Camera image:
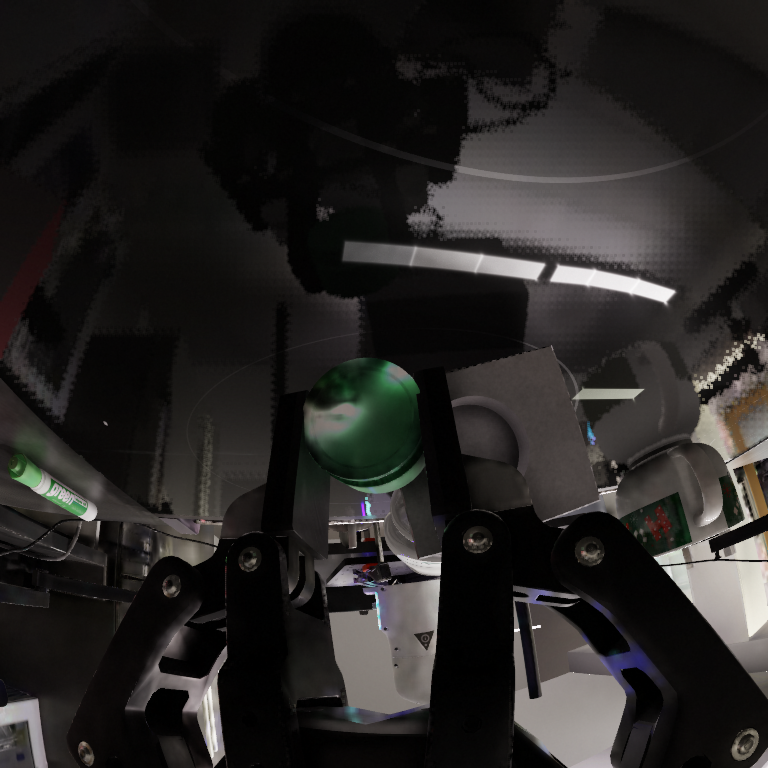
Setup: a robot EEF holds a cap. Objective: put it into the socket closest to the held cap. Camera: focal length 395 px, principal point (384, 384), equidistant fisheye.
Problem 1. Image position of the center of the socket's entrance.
(476, 450)
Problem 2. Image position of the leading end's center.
(377, 438)
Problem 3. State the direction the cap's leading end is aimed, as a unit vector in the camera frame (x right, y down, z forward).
[0.19, 0.38, 0.90]
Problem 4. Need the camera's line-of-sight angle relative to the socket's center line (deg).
11
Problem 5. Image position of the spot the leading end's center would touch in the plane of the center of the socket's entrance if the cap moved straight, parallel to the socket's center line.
(379, 440)
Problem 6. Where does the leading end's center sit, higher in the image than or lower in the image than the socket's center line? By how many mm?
3.4 mm higher
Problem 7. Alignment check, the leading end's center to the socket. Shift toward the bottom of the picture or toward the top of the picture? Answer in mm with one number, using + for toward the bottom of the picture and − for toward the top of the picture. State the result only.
3.4
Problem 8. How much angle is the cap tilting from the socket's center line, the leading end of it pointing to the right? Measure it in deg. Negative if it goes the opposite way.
7
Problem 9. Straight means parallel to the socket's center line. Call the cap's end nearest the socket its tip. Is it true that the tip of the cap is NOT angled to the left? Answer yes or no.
yes
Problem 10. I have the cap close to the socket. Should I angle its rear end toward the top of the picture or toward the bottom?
Bottom
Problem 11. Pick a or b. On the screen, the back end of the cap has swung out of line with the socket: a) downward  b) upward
b
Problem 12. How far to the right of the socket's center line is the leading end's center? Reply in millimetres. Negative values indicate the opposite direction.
-27.6
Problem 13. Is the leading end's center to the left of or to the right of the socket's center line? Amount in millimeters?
27.6 mm left
